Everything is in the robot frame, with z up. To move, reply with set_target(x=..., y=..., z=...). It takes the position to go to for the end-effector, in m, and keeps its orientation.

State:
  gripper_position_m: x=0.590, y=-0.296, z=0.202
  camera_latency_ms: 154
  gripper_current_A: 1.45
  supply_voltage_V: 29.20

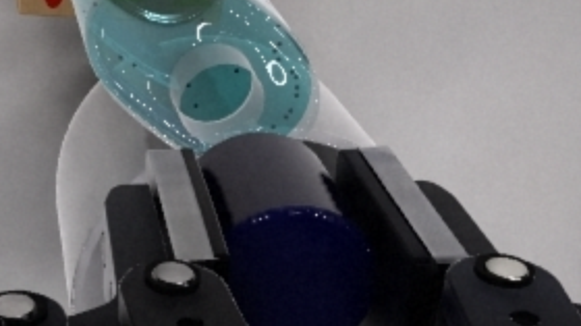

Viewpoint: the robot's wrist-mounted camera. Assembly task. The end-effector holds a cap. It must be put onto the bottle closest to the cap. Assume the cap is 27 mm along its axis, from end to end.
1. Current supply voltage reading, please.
29.20 V

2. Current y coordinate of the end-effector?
-0.296 m

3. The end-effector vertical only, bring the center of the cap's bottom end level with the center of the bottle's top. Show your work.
Now at x=0.590, y=-0.296, z=0.202
Move by x=0.000, y=0.000, z=-0.037
x: 0.590 + 0.000 = 0.590
y: -0.296 + 0.000 = -0.296
z: 0.202 - 0.037 = 0.165
Answer: set_target(x=0.590, y=-0.296, z=0.165)
